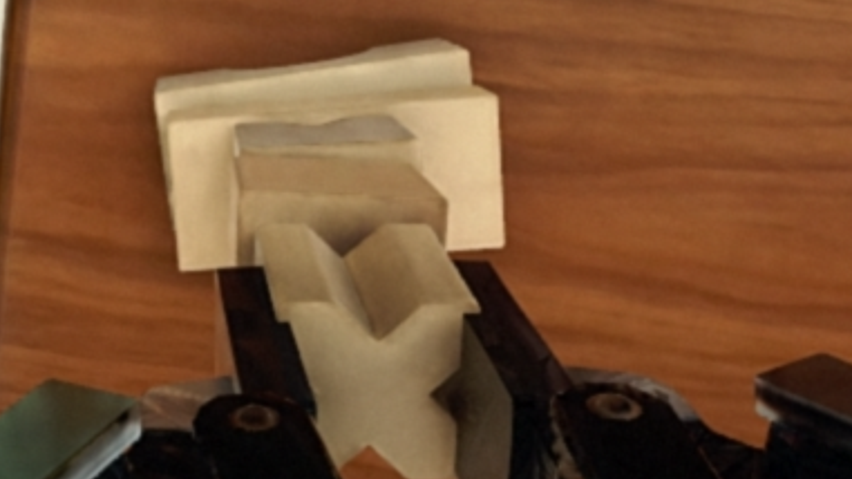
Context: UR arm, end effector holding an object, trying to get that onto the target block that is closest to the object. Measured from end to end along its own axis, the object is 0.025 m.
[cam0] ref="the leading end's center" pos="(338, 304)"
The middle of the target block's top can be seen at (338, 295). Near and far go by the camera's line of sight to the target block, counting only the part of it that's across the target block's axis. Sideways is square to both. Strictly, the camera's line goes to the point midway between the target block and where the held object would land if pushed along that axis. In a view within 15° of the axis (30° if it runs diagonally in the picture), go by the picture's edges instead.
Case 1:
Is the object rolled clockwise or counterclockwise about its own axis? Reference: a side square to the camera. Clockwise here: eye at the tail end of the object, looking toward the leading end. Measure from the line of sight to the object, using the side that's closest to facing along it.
Clockwise

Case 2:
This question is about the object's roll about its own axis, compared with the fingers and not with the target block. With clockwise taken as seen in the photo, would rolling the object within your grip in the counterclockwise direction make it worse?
No

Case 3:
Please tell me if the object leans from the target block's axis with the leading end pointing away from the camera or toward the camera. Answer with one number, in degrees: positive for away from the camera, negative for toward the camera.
-9.9

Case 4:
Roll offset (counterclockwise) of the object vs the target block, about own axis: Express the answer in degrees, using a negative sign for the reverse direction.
+1.0
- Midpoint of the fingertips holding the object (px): (349, 333)
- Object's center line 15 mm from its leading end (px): (358, 355)
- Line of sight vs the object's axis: 26.7°
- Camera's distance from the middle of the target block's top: 18.7 cm
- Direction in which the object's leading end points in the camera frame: [-0.01, -0.30, 0.95]
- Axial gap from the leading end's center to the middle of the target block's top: 4.2 mm
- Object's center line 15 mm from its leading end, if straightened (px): (352, 336)
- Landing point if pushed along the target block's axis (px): (335, 295)
